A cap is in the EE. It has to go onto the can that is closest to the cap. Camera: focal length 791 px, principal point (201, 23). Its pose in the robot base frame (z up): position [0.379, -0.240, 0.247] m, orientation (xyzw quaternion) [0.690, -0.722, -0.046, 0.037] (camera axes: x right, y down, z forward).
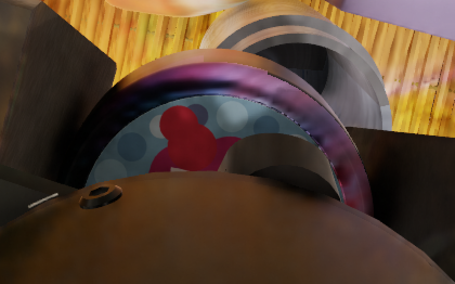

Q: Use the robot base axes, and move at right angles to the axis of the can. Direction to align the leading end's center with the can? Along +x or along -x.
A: +x
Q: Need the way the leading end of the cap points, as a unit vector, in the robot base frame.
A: [-0.02, 0.00, -1.00]
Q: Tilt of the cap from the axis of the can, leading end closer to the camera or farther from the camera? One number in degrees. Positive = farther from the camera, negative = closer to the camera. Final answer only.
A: 1
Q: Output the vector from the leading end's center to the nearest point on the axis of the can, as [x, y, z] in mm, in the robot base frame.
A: [2.4, -17.8, 0.0]
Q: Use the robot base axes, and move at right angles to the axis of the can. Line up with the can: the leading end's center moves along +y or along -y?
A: -y
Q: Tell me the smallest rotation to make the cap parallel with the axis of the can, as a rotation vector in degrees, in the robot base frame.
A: [0, -1, 0]
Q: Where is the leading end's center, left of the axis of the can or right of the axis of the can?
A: Left
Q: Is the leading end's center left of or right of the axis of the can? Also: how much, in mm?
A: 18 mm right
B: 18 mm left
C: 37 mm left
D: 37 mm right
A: B
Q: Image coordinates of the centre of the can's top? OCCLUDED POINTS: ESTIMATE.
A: (296, 127)
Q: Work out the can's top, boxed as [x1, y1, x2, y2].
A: [201, 33, 391, 219]
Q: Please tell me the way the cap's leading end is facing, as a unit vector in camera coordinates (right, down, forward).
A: [0.01, -0.10, 0.99]
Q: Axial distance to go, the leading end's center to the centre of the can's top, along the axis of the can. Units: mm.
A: 31 mm
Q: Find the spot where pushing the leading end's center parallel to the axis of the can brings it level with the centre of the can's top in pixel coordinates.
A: (211, 142)
